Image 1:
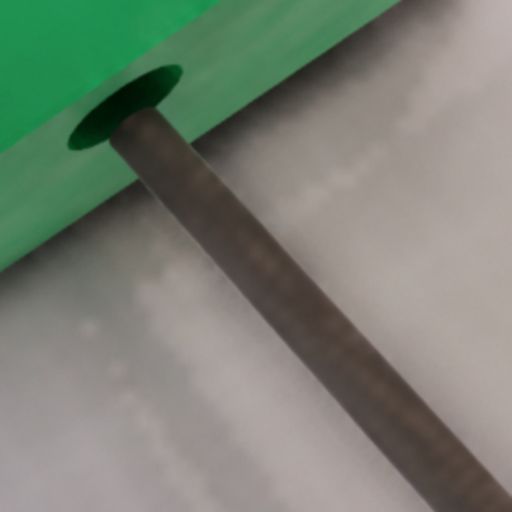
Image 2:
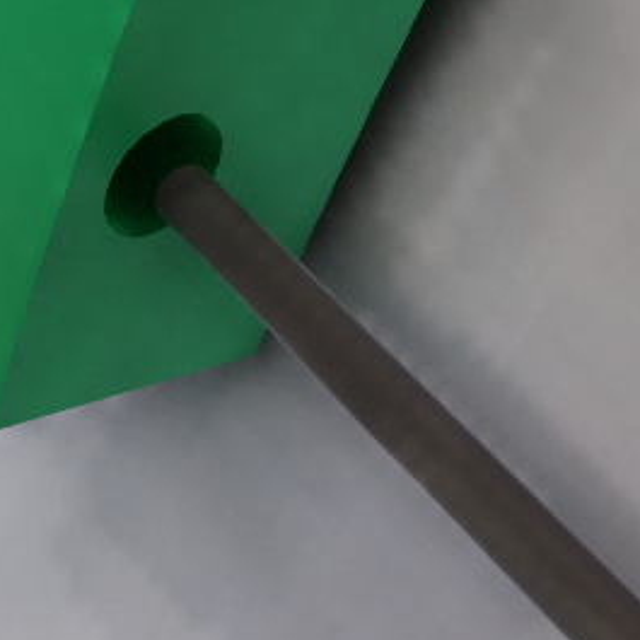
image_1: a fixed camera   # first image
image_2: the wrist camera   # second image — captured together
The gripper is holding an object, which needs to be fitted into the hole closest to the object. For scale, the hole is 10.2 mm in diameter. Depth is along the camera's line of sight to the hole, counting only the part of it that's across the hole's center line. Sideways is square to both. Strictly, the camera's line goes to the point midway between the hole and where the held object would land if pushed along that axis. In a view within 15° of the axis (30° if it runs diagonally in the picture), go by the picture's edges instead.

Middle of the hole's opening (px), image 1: [124, 108]
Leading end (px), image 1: [133, 127]
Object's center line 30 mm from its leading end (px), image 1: [423, 450]
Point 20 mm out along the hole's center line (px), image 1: [303, 323]
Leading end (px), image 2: [181, 191]
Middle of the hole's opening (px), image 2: [164, 176]
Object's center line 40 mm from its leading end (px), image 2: [586, 601]
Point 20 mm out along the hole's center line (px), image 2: [362, 355]
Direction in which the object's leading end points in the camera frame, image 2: [-0.63, -0.64, 0.44]
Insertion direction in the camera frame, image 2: [-0.70, -0.64, 0.33]
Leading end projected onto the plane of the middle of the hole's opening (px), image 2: [169, 180]
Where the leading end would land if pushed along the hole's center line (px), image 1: [121, 113]
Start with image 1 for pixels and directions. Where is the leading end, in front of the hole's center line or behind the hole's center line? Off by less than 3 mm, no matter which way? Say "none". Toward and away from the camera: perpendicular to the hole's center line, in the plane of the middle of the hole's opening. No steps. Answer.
none
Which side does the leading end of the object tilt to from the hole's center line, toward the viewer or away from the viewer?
Away
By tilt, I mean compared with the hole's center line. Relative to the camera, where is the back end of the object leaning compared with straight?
Toward the camera
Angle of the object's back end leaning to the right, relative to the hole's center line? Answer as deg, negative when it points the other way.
+2
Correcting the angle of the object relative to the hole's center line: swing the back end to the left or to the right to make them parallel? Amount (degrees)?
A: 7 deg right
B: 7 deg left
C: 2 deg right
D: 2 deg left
D
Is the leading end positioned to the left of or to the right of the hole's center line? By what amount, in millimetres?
Left, 0.4 mm
